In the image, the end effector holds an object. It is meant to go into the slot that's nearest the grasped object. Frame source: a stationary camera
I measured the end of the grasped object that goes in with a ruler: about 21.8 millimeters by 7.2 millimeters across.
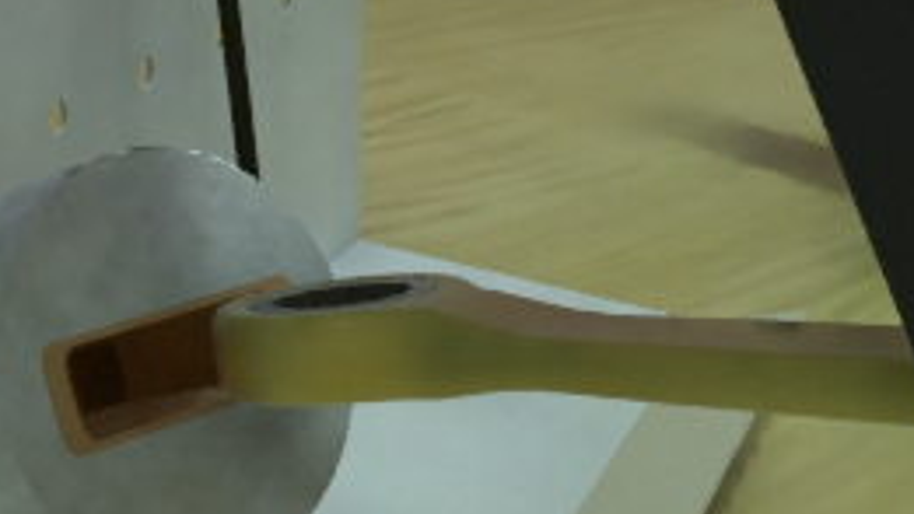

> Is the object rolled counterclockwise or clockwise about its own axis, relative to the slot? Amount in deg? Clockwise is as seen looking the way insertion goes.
Clockwise, 3°
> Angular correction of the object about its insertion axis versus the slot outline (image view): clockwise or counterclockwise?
counterclockwise
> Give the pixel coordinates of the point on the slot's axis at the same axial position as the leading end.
(203, 358)
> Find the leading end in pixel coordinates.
(263, 331)
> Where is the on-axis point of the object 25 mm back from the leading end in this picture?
(467, 344)
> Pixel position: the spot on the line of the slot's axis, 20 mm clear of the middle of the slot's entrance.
(325, 336)
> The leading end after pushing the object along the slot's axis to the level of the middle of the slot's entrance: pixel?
(243, 335)
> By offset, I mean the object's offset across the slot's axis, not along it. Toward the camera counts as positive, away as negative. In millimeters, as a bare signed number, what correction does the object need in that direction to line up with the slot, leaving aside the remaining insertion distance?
6.8
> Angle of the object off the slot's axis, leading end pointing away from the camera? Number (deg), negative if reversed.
-1
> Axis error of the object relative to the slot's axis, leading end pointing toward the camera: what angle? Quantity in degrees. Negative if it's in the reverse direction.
1
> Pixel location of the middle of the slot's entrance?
(183, 362)
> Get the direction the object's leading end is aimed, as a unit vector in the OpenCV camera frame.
[-0.60, -0.05, 0.80]
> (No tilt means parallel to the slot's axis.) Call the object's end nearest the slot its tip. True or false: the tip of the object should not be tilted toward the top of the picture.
True
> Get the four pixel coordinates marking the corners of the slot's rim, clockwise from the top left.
(61, 350), (272, 285), (296, 373), (87, 444)
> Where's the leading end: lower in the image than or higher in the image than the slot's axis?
Higher
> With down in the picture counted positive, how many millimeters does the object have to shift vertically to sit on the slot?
1.3 mm
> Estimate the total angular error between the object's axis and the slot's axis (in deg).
9°
